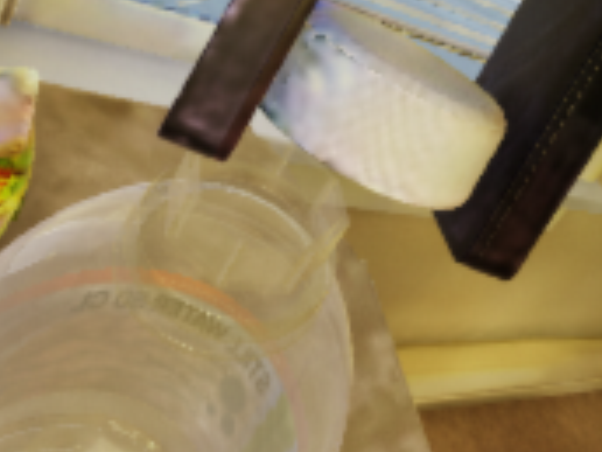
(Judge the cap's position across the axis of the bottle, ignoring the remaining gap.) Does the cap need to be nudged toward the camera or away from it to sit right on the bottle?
Away from it
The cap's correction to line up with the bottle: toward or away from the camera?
Away
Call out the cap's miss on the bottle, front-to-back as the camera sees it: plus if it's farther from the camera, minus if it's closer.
-5.8 mm
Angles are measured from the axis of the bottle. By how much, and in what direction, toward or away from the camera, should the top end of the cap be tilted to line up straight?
11° toward the camera
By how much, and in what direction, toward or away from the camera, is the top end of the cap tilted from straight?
11° away from the camera
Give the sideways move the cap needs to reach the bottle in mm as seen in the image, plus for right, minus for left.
-6.1 mm
